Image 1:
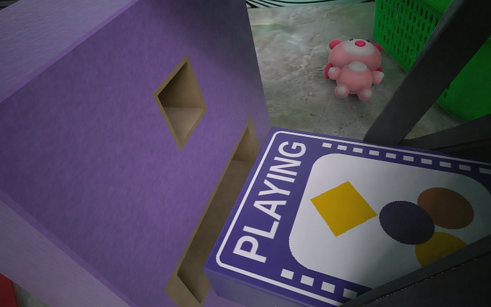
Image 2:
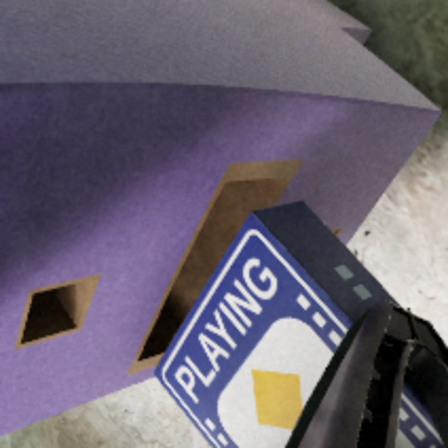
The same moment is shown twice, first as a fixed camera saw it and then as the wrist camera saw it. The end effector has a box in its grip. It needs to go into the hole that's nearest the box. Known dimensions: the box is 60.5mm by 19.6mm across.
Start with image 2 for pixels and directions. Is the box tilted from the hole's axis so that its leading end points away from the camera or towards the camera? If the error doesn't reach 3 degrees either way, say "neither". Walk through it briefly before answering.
Leading end at [220, 291]
30 mm back along its center line: [296, 379]
If it were straight, that would be at [294, 377]
The difference has a component of 3.0 px away from the camera
At about 1.09 px/mm, that's 3.0 / 1.09 = 2.8 mm
Its rear end leans asin(2.8 / 30) = 5° that way, so its leading end points towards the camera
=> Towards

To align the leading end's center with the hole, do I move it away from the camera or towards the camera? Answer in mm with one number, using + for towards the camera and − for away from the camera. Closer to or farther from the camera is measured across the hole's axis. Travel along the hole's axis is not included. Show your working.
Image 2: leading end at [220, 291], hole at [206, 274]
Image 1: leading end at [246, 201], hole at [226, 205]
Let g be the gap along the axis, d the offset away from image 2's camera, and s the offset to the right in image 2
s ≈ 0.0 mm
In image 2 it looks 5.6 mm out along the axis: 0.89 g + 0.46 d = 5.6
In image 1 it looks -2.4 mm across the axis (down is positive): 0.96 d - 0.28 s = -2.4
Solving: g = 7.6 mm, d = -2.5 mm
=> -2.5

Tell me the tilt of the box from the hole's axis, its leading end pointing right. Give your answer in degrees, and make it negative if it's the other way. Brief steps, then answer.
Leading end at [220, 291]
30 mm back along its center line: [296, 379]
If it were straight, that would be at [294, 377]
The difference has a component of 0.7 px right
At about 4.14 px/mm, that's 0.7 / 4.14 = 0.2 mm
Its rear end leans asin(0.2 / 30) = 0° that way
=> 0
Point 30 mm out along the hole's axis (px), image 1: [309, 218]
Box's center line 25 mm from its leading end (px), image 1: [317, 219]
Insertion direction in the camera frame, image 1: [-0.92, -0.08, 0.37]
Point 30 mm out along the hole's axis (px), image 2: [276, 357]
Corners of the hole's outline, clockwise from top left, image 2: [225, 181], [288, 177], [193, 342], [136, 362]
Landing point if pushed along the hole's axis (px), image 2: [203, 270]
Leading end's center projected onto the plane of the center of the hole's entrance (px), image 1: [227, 198]
